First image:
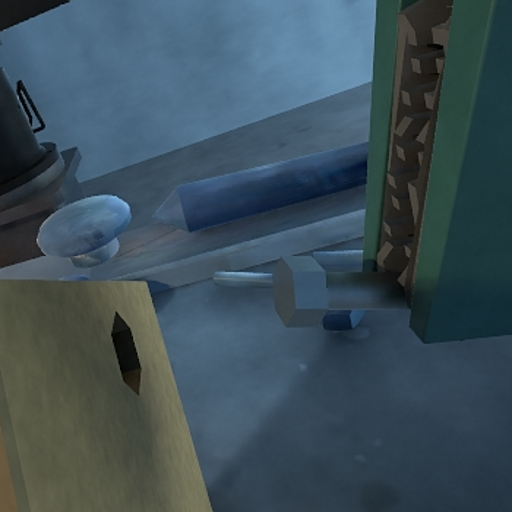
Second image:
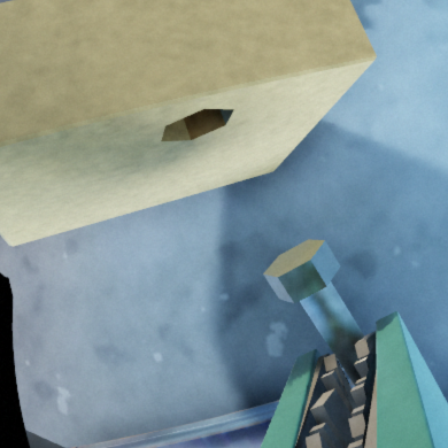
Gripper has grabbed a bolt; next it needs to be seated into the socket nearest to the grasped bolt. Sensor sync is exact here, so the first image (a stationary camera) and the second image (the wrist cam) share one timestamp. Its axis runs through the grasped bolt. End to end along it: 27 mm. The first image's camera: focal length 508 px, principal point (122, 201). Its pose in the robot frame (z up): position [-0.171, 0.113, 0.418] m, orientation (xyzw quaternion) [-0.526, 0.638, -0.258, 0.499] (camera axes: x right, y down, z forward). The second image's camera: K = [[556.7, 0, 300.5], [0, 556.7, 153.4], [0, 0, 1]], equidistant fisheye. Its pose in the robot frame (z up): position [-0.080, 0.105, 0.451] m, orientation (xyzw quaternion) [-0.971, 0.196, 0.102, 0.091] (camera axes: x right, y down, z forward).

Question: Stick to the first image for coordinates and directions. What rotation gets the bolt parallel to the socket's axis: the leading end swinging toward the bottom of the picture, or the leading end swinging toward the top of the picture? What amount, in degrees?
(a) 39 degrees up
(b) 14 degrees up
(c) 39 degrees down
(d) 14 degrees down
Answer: d
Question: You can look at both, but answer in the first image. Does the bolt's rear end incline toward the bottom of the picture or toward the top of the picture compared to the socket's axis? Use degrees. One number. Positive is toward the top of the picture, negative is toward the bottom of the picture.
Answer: -14
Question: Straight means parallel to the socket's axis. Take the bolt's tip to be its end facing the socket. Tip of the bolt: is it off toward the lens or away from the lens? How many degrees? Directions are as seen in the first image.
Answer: Toward the lens, 18°
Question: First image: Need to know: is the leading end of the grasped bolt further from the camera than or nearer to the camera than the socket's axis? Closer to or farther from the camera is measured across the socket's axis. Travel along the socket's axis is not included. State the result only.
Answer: further
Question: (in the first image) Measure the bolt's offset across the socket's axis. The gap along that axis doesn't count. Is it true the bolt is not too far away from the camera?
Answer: No
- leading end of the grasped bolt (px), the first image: (283, 291)
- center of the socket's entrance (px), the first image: (127, 352)
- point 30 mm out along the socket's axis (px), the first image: (320, 299)
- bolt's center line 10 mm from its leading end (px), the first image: (344, 290)
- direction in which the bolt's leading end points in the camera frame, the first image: [-1.00, 0.00, -0.04]
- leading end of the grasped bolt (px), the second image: (293, 257)
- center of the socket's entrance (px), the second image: (197, 125)
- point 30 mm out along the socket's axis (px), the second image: (260, 299)
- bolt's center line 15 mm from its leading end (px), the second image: (339, 330)
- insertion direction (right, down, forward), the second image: [-0.36, -0.91, 0.22]
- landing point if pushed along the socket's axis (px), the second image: (237, 110)
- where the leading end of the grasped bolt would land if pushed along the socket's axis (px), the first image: (133, 333)
